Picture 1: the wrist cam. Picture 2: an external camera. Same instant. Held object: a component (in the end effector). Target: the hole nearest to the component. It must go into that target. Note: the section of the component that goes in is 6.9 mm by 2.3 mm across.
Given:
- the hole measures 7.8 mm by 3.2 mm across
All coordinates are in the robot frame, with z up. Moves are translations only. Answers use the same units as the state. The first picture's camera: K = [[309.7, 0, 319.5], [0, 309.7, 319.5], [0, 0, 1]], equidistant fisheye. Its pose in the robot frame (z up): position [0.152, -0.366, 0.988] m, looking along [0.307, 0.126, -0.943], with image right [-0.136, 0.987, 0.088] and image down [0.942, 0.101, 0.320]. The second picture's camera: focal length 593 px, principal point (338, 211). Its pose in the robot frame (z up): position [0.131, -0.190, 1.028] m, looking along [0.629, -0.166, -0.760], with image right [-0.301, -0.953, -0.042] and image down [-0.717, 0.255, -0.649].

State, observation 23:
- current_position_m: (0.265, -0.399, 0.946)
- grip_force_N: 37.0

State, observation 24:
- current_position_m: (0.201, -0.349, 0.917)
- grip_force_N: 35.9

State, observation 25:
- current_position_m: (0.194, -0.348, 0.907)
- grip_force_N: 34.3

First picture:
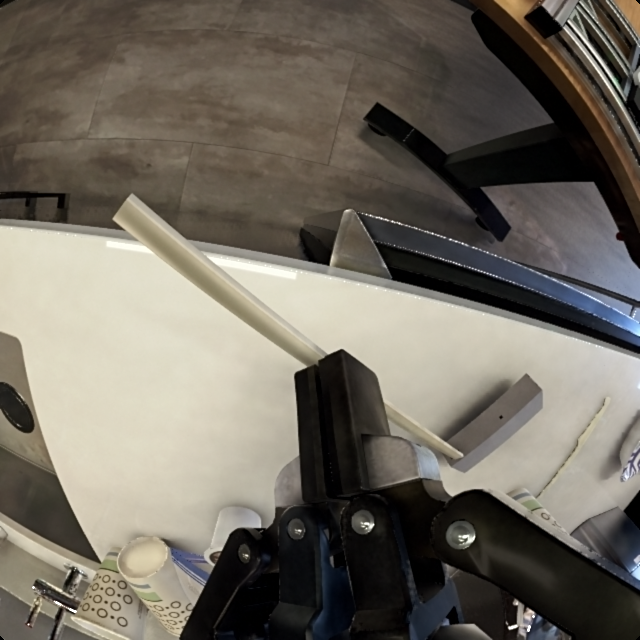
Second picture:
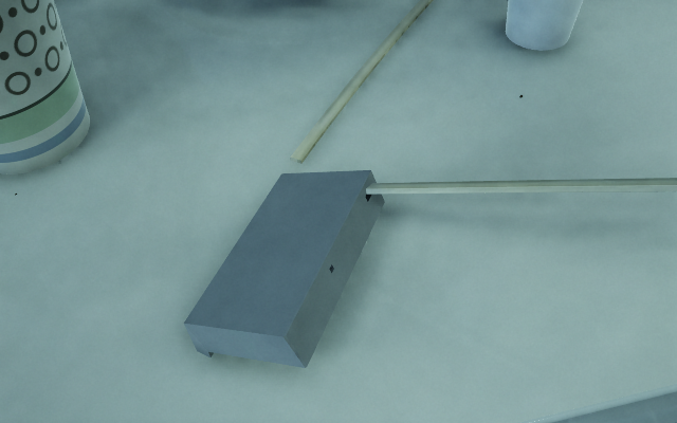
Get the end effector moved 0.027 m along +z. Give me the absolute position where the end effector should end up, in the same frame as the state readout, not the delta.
(0.194, -0.348, 0.934)
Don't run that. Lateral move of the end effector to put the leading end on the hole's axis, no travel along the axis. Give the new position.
(0.194, -0.350, 0.904)
